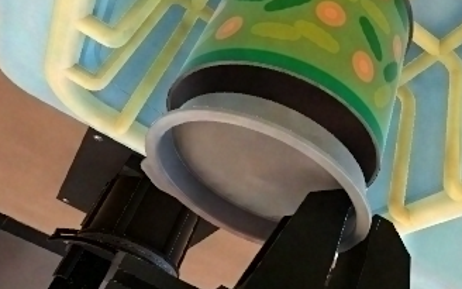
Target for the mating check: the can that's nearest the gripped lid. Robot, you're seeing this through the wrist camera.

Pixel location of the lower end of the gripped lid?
(266, 165)

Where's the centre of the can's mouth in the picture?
(270, 143)

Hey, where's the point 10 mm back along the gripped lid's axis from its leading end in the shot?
(253, 193)

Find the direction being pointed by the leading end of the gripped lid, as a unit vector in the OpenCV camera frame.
[0.33, -0.76, 0.56]

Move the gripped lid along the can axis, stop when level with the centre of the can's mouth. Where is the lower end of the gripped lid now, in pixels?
(272, 151)

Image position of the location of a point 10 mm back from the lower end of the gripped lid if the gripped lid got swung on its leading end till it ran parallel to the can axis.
(255, 194)

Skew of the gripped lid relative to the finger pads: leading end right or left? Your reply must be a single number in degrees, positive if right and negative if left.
-1

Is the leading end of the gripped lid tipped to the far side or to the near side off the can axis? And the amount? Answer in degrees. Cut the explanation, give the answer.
1 degree to the far side

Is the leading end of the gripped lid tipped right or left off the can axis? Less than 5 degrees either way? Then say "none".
none

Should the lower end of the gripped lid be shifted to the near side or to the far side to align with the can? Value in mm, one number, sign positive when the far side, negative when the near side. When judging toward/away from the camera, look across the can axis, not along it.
-3.9
